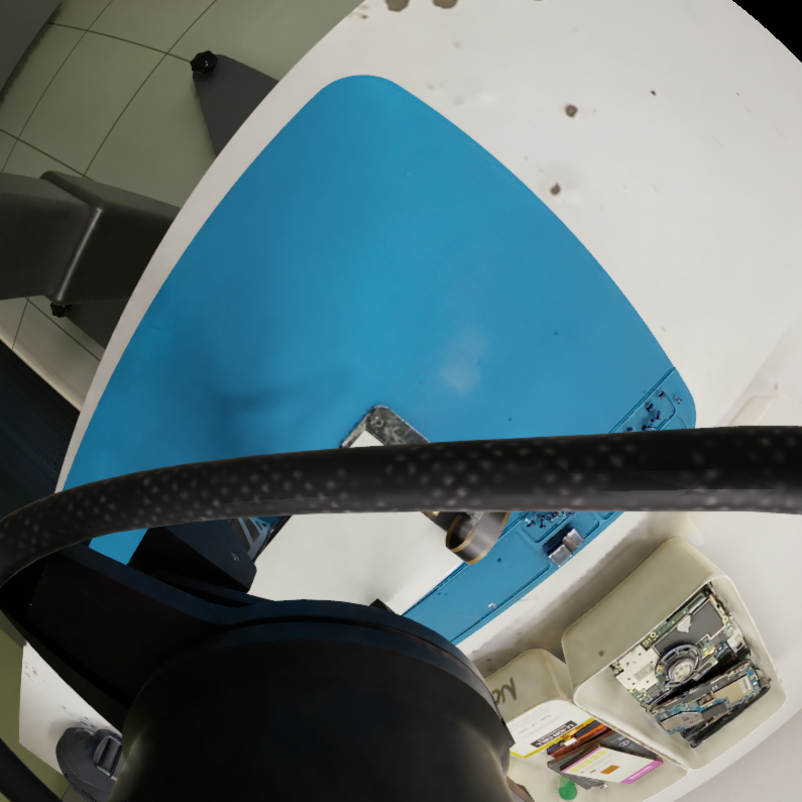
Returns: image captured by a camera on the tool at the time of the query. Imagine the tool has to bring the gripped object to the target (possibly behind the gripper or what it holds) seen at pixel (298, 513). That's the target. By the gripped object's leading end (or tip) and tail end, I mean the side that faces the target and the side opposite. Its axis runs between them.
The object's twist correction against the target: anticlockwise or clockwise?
The twist correction is clockwise.
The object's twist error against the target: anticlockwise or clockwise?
The twist error is anticlockwise.
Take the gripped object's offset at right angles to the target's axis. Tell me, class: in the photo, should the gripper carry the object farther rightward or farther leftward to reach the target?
It should carry it farther leftward.
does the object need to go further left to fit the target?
yes
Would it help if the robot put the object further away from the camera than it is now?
No
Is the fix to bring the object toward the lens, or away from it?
Toward the lens, 16.2 mm.
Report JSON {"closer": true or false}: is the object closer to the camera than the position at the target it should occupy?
{"closer": false}
